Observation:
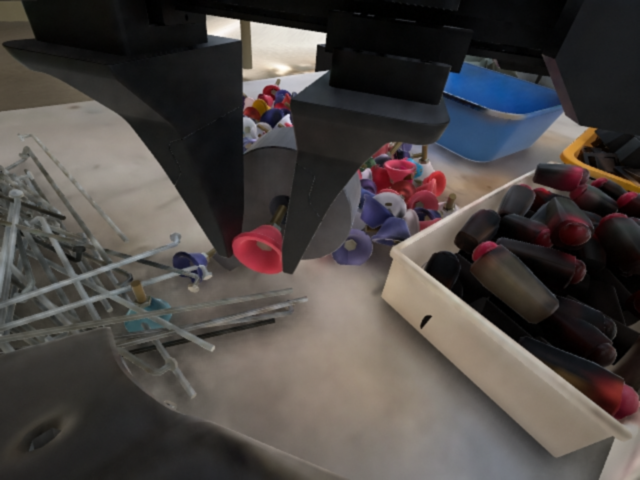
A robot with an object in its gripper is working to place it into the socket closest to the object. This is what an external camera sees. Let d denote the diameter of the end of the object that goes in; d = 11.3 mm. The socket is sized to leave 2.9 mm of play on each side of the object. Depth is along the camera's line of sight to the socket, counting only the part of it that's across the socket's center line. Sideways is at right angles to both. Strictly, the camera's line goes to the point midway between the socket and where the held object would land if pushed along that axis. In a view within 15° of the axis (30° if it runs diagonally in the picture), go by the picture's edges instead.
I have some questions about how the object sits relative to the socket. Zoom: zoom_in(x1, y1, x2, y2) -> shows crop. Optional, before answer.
zoom_in(210, 170, 330, 290)
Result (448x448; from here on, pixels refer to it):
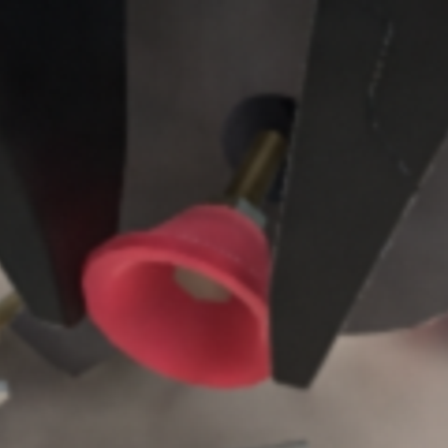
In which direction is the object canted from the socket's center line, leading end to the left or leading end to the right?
left
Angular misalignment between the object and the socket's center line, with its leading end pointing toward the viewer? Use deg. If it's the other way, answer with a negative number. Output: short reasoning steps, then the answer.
If it were straight, the object would be seen about 41° from end-on
It's seen about 47° from end-on
Its tail end leans 47 - 41 = 6° away from the viewer, so its leading end points toward the viewer
Final answer: 6
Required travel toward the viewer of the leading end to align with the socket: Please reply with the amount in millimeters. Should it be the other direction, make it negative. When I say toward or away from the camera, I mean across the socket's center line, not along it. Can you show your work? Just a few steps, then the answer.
Leading end at [271, 143], socket at [284, 153]
Gap along the axis ≈ 4.9 mm
Pushed straight in, it lands at [285, 121]
Its miss has a component of 26.9 px toward the viewer
Scale that way ≈ 6.16 px/mm
Offset = 26.9 / 6.16 = 4.4 mm
Final answer: -4.4
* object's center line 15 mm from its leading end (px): [227, 232]
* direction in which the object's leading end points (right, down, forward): [0.25, -0.72, 0.65]
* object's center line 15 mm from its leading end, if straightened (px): [223, 219]
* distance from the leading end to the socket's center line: 4.8 mm
